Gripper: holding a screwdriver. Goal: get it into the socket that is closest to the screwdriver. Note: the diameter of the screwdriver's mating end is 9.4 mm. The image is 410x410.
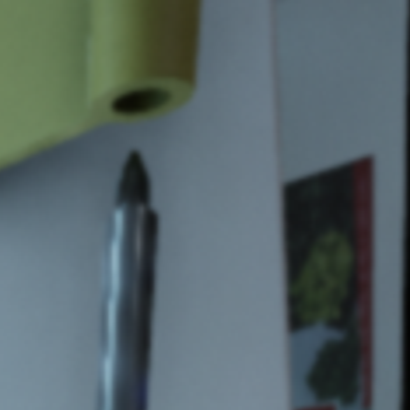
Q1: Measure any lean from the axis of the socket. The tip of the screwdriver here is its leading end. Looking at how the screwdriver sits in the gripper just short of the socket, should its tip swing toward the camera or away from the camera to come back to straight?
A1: Its tip should swing 19° toward the camera.
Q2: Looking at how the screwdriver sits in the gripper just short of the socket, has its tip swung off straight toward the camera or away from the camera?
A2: Its tip has swung 19° away from the camera.
